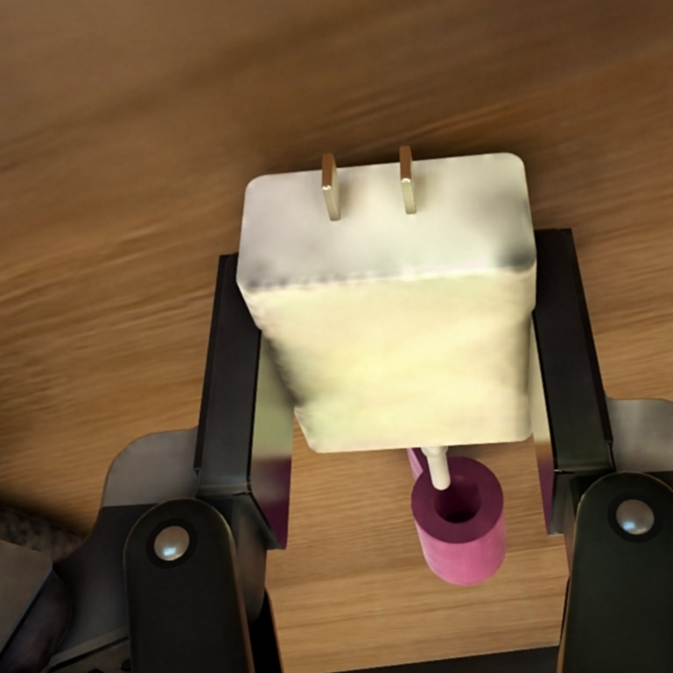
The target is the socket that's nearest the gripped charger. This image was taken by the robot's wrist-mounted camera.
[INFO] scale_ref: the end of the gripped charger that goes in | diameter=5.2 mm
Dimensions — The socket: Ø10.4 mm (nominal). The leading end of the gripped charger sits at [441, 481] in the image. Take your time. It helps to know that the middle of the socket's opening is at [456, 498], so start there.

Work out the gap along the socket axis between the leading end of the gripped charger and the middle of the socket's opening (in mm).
4.8
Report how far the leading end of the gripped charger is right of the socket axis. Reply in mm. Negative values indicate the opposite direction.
-2.5
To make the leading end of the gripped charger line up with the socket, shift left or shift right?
right
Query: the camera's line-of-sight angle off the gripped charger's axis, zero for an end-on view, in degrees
23
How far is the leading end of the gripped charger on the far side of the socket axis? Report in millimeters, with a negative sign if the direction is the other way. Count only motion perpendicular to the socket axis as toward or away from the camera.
2.3
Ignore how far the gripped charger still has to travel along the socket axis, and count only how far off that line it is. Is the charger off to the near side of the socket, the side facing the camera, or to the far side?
far
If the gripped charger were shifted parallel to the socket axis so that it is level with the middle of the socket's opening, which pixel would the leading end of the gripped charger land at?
[443, 490]
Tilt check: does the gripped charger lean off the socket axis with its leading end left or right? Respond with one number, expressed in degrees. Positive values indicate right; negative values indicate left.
0
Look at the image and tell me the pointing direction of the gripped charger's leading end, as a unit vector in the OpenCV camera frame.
[0.13, 0.61, 0.79]
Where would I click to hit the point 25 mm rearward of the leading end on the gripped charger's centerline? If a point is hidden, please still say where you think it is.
[431, 426]
